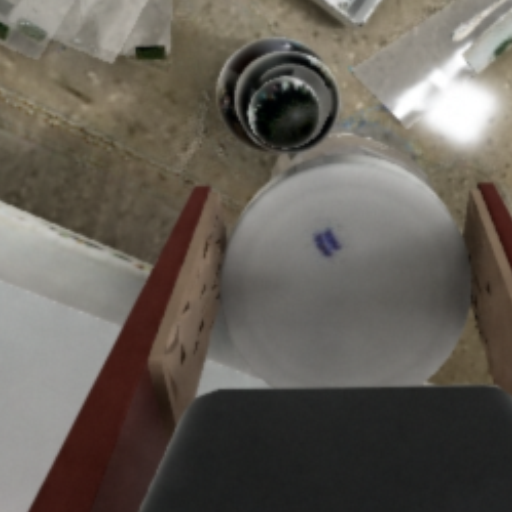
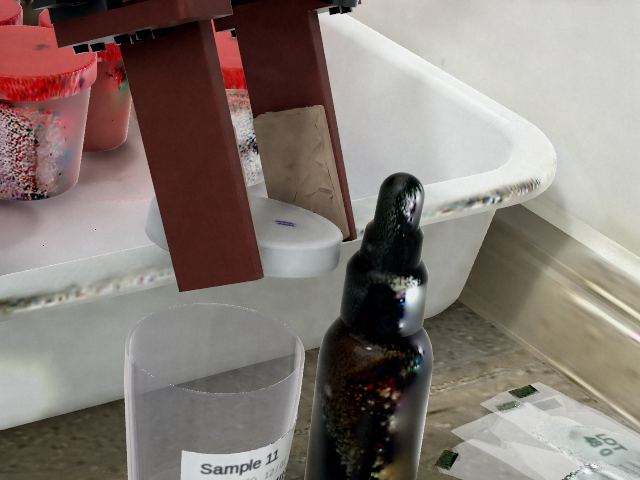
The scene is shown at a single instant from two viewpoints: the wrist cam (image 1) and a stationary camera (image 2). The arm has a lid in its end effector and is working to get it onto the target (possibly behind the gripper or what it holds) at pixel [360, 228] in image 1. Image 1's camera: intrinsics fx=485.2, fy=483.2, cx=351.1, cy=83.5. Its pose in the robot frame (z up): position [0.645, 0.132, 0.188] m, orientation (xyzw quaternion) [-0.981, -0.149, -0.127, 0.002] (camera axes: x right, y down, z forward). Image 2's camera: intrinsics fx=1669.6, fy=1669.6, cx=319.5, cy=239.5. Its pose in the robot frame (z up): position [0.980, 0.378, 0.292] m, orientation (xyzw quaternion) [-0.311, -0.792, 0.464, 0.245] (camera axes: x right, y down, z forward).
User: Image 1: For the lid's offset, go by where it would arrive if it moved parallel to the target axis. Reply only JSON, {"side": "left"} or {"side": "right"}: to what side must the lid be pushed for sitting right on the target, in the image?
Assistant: {"side": "right"}
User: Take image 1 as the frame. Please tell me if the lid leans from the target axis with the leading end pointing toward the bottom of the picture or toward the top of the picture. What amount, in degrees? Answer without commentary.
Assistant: 0°
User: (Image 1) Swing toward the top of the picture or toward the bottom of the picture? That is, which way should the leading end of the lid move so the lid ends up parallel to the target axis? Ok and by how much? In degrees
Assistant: 0°
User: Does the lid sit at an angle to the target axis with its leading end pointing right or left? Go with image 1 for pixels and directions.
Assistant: right
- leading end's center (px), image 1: (345,271)
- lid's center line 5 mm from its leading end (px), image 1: (346,280)
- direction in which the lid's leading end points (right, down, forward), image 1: [-0.02, -0.04, 1.00]
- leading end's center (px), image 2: (241,246)
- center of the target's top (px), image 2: (215,346)
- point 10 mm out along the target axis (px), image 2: (218,315)
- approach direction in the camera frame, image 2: [-0.10, 0.89, 0.45]
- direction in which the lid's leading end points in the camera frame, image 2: [-0.19, 0.95, 0.25]
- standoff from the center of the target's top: 26.7 mm
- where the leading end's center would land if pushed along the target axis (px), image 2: (234,330)
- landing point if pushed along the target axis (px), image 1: (323,232)
